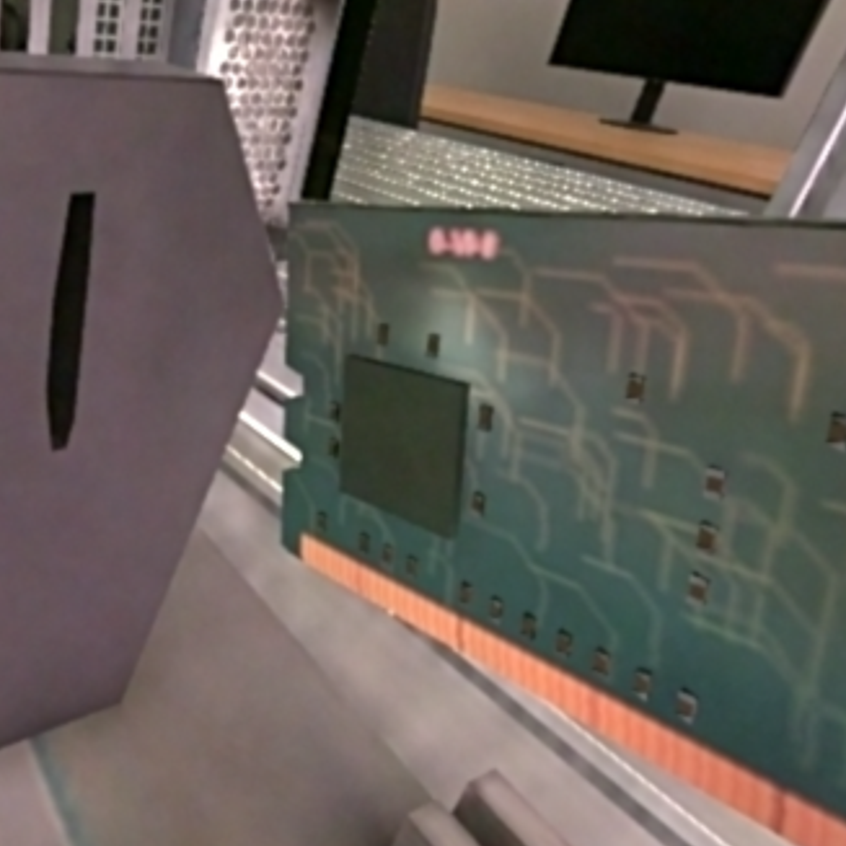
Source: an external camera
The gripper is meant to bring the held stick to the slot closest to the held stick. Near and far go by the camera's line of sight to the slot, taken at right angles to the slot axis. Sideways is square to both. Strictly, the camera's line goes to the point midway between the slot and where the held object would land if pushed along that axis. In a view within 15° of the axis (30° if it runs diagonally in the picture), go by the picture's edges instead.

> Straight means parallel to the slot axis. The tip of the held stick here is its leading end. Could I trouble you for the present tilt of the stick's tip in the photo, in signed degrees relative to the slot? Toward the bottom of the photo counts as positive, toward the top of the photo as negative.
+14.4°

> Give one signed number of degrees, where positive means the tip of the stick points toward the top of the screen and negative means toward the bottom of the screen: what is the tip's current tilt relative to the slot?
-14.4

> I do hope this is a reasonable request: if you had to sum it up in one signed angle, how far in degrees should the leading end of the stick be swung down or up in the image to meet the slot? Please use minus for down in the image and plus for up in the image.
+14.4°

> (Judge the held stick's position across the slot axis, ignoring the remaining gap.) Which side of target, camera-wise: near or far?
Far.

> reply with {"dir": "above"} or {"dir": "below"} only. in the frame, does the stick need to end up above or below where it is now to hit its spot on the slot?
{"dir": "below"}
